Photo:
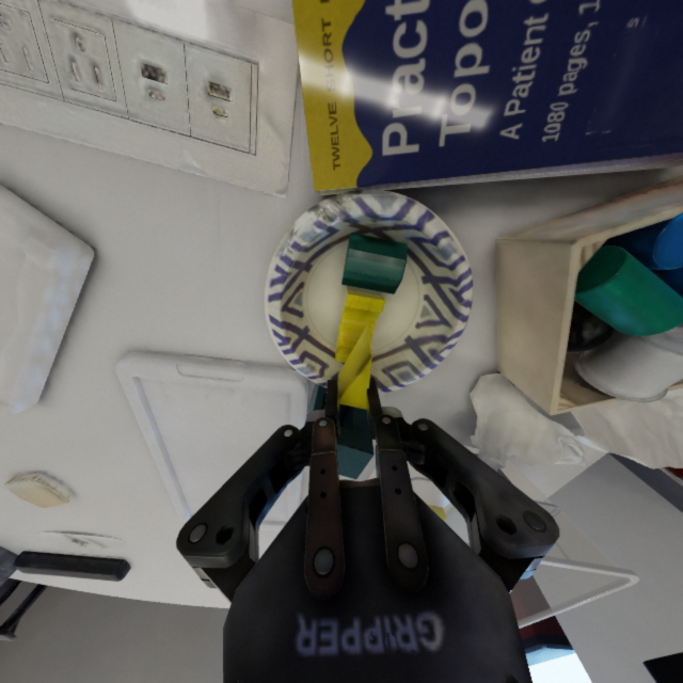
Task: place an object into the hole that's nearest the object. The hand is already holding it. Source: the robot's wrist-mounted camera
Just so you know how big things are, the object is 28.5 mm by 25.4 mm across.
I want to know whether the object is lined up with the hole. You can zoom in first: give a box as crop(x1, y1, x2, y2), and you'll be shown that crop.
crop(260, 270, 450, 460)
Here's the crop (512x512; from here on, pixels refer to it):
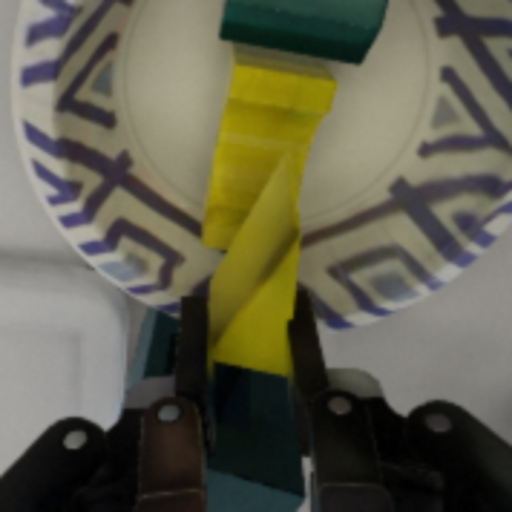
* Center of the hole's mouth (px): (208, 379)
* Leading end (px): (246, 326)
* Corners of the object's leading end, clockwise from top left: (208, 280), (280, 298), (286, 377), (205, 360)
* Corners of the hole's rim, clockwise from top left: (171, 331), (249, 357), (250, 433), (158, 405)
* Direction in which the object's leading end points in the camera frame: [-0.35, 0.68, 0.65]
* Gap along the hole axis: 18 mm
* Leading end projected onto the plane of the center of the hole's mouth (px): (224, 368)
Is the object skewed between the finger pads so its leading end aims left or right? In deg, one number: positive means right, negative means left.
-23
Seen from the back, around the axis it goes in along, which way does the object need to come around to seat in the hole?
Clockwise
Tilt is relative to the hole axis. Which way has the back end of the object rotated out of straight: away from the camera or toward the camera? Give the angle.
Toward the camera, 15°
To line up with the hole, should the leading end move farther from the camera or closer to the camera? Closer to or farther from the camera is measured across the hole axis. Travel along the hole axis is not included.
Closer
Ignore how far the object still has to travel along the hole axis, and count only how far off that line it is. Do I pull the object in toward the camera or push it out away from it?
Pull it in toward the camera, 8 mm.
